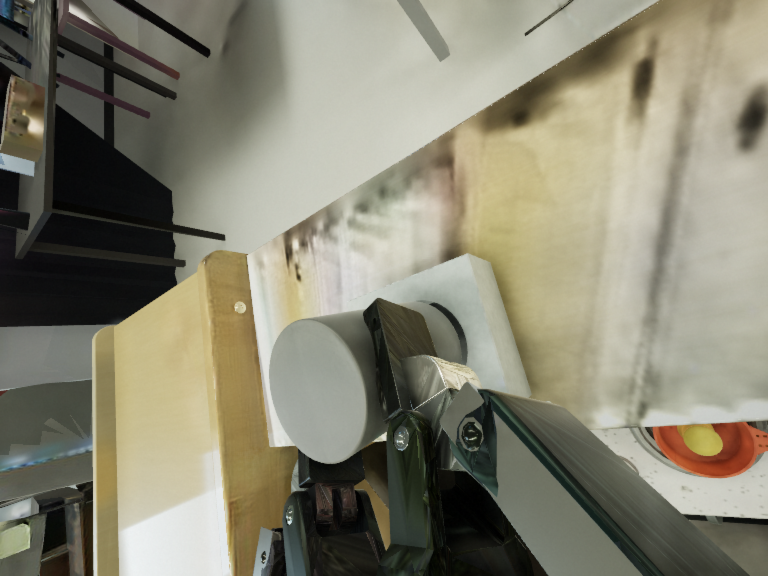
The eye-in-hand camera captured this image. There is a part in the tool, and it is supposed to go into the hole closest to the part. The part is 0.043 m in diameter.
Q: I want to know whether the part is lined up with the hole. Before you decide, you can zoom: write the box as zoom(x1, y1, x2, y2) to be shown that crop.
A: zoom(290, 220, 520, 450)
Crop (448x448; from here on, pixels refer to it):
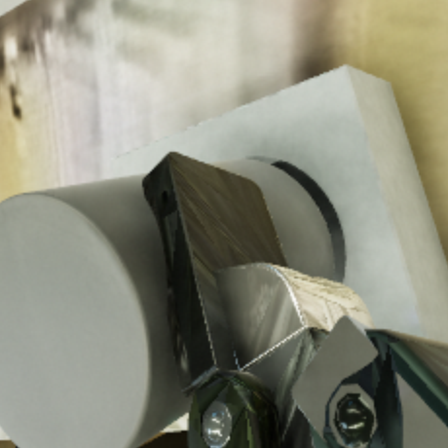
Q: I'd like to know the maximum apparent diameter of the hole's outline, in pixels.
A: 190 px
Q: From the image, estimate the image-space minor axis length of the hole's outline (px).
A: 163 px
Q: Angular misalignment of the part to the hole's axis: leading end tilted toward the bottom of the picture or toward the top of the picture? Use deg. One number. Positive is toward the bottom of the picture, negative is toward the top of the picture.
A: -6
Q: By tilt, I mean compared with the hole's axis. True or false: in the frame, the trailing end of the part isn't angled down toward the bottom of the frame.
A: False
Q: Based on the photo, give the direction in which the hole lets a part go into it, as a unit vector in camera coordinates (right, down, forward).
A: [0.58, 0.06, 0.81]
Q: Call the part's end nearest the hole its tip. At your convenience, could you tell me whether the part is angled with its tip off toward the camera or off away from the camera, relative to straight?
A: Toward
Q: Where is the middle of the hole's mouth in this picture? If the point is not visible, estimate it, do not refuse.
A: (256, 249)
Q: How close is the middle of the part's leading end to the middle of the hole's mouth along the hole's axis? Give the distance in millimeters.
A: 3.8 mm
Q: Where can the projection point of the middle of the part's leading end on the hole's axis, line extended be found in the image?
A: (248, 250)
